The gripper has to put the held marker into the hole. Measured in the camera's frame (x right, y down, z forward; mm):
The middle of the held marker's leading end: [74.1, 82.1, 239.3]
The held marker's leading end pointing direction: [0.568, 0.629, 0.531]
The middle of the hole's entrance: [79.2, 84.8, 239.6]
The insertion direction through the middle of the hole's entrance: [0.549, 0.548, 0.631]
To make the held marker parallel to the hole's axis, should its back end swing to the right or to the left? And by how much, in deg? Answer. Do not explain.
1.6° right
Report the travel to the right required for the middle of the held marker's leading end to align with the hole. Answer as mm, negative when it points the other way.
3.2
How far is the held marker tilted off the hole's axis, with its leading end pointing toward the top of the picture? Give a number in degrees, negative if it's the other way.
-7.3
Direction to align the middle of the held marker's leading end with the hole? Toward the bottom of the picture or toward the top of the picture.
down
